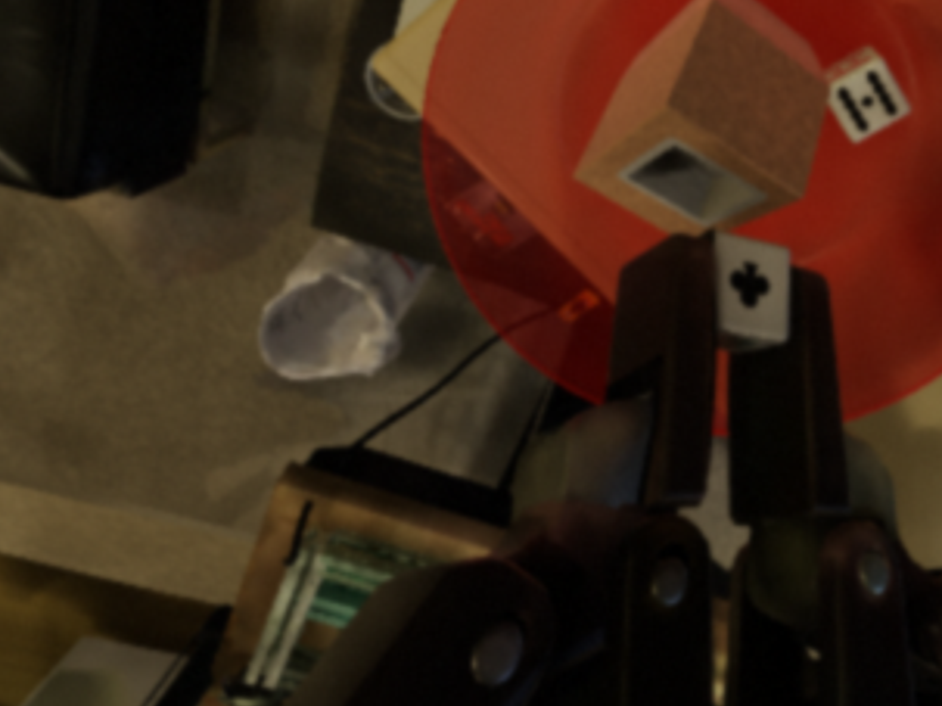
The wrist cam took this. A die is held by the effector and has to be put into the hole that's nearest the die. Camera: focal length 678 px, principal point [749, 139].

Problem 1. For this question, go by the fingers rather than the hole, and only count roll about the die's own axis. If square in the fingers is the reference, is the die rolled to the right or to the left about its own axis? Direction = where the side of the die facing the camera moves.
Left
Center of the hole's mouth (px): [689, 185]
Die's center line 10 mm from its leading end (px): [723, 305]
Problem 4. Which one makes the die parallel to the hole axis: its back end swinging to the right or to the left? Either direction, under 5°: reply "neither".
Left
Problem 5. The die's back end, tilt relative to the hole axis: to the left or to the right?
Right
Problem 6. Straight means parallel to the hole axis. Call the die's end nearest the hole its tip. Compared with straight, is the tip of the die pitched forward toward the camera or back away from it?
The tip is pitched forward toward the camera.
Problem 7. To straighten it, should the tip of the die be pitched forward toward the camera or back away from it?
The tip should be pitched back away from the camera.
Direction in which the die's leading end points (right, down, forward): [0.07, -0.89, 0.45]
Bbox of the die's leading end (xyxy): [667, 224, 793, 266]
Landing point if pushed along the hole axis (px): [740, 210]
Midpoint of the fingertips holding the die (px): [724, 272]
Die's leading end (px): [728, 247]
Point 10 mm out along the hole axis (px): [671, 234]
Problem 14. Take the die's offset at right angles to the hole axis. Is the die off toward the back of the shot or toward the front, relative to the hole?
Toward the back
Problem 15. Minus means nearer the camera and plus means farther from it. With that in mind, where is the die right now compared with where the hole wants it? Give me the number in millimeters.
+2.3 mm
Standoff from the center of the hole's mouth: 7.8 mm
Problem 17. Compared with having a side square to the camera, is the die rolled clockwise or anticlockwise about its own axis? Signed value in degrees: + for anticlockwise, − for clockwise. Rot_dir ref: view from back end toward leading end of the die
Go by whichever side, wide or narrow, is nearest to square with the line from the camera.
-27
